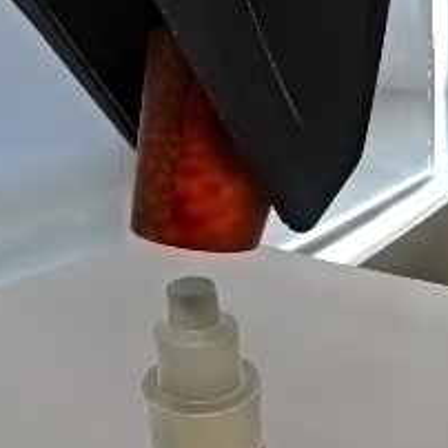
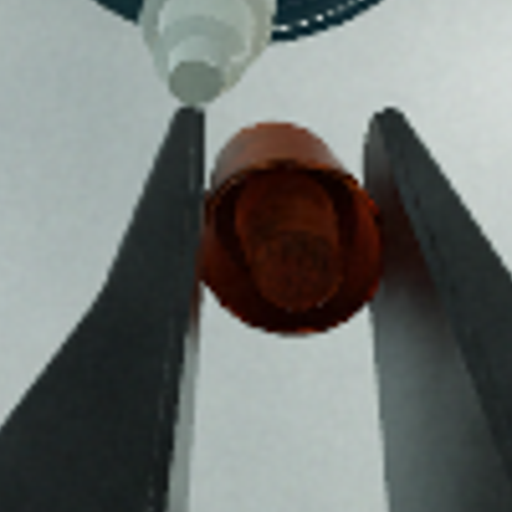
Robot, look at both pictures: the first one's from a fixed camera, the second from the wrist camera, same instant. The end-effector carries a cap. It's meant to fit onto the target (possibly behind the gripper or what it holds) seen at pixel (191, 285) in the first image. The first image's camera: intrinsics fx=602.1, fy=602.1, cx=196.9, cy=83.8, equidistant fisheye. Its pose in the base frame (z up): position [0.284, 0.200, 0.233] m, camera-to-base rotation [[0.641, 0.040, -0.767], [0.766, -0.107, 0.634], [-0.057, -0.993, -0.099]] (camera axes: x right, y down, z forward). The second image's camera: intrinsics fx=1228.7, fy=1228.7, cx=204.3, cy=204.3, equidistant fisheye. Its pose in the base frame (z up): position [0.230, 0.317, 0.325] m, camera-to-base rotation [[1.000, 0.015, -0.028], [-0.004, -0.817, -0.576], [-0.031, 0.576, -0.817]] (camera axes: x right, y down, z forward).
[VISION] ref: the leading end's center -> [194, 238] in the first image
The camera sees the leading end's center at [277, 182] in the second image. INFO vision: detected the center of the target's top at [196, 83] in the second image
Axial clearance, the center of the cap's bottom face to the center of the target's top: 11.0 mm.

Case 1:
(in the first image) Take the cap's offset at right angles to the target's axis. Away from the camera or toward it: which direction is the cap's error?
Toward the camera.
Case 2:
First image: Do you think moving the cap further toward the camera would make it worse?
Yes
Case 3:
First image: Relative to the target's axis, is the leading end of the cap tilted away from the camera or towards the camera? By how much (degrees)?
10° towards
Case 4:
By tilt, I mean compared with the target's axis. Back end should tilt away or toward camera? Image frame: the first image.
toward
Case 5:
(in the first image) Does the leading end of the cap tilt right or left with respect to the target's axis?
Left
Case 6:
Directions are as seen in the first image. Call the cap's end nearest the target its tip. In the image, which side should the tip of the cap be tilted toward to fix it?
Right
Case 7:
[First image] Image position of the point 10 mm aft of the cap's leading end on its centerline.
[207, 148]
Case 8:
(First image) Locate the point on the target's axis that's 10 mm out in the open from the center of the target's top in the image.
[186, 215]
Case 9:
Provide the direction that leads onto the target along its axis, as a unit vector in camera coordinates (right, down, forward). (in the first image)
[0.06, 0.99, 0.10]
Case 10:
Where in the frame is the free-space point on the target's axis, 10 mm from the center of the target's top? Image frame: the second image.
[192, 127]
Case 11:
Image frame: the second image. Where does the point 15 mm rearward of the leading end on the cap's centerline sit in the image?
[279, 230]
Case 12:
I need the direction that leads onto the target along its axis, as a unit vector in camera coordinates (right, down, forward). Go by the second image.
[0.03, -0.58, 0.82]
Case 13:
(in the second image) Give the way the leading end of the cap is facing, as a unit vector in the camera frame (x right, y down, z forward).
[0.04, -0.34, 0.94]
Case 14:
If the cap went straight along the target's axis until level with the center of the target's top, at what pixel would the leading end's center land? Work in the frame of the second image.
[275, 131]
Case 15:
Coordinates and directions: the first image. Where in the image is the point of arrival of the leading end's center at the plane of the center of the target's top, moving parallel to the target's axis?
[200, 325]
